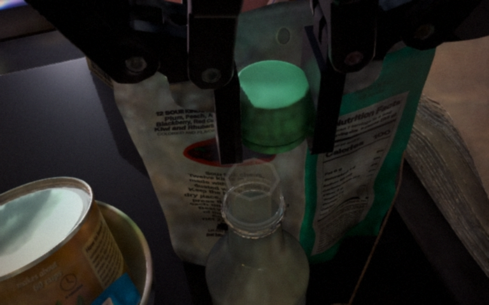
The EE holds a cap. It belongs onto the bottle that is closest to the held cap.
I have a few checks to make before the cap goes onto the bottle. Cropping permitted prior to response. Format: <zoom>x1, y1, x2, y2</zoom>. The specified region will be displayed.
<zoom>180, 60, 370, 250</zoom>
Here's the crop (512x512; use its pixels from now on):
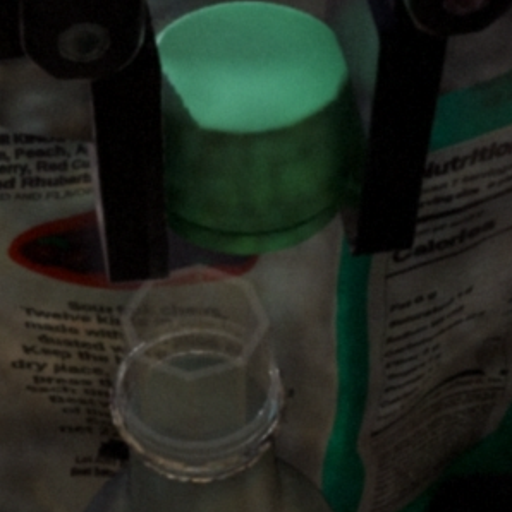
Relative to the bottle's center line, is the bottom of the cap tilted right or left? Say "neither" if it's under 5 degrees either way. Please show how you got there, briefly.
Bottom at [246, 181]
10 mm back along its center line: [246, 122]
If it were straight, that would be at [245, 123]
The difference has a component of 0.5 px right
At about 8.42 px/mm, that's 0.5 / 8.42 = 0.1 mm
Its rear end leans asin(0.1 / 10) = 1° that way, so its bottom points left
=> neither
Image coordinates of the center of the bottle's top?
[194, 320]
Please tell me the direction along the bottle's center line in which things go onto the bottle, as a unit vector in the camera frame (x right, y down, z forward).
[0.05, 0.66, 0.75]
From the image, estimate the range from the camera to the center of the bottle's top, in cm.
20.2 cm
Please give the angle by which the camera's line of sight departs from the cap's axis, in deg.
45 degrees
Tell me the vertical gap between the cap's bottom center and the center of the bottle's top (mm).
28.0 mm
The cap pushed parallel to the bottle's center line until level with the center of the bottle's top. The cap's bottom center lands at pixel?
[248, 322]
